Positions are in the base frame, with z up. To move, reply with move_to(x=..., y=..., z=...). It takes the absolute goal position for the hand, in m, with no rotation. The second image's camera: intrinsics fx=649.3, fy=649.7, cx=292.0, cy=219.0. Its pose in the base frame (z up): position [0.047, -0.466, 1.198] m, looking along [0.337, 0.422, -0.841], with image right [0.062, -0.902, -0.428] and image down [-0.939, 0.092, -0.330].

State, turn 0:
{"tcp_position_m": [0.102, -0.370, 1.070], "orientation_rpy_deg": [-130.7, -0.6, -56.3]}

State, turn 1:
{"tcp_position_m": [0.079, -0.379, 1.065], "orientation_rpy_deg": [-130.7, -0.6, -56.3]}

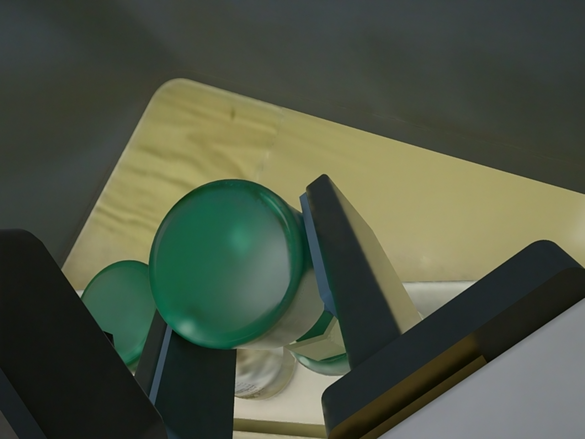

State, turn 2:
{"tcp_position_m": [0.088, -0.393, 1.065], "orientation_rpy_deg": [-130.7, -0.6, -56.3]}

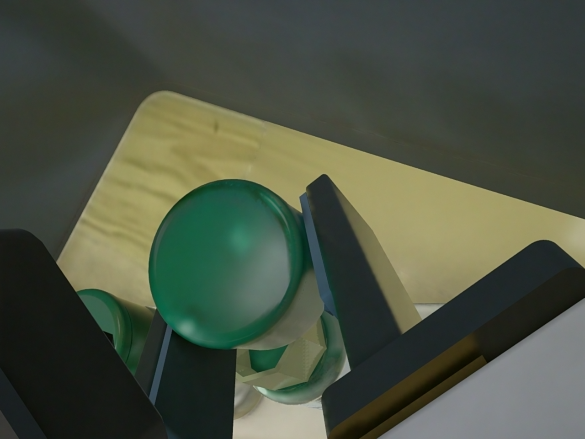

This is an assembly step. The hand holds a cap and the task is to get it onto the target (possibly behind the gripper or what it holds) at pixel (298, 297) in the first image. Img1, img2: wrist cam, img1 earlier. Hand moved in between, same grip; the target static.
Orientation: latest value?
[-130.7, -0.6, -56.3]
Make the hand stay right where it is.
move_to(x=0.088, y=-0.393, z=1.065)
